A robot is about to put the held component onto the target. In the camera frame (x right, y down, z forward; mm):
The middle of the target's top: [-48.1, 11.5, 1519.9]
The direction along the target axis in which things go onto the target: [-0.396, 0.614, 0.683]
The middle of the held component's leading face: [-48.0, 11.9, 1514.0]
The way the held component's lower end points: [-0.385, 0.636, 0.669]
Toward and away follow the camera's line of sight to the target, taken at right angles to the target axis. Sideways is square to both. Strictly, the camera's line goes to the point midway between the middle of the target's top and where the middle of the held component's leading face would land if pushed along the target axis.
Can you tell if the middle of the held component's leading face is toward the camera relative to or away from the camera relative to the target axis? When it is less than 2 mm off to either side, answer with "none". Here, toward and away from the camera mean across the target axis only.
Toward
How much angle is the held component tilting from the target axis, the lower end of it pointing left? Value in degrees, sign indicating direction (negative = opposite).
-1
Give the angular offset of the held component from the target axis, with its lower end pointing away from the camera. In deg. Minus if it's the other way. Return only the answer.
-1
